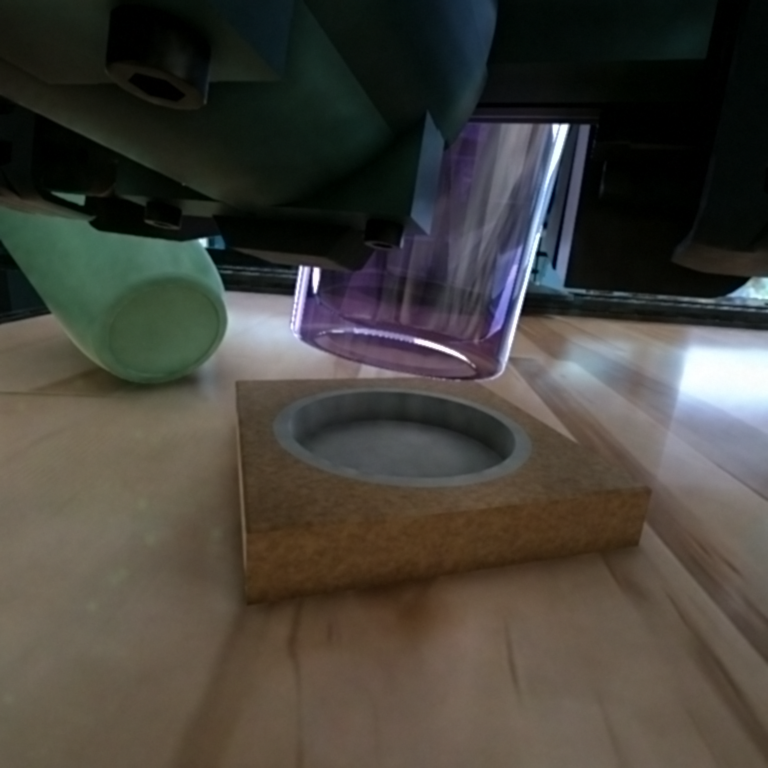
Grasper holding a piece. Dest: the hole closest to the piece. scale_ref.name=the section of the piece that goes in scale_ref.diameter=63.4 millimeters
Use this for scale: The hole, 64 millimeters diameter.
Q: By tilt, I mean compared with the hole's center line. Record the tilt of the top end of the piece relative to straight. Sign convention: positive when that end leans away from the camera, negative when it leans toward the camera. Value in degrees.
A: 24°
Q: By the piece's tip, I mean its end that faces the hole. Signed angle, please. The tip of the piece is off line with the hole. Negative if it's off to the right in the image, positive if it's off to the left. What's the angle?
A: 7°
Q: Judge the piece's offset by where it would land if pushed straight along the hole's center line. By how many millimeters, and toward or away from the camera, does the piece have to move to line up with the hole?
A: 6.3 mm toward the camera.
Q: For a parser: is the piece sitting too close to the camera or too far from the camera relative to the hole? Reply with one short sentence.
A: It is too far from the camera.
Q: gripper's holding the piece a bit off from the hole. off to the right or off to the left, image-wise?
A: to the left
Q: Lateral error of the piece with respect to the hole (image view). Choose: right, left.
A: Left
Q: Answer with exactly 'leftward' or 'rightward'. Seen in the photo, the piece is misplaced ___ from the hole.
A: leftward
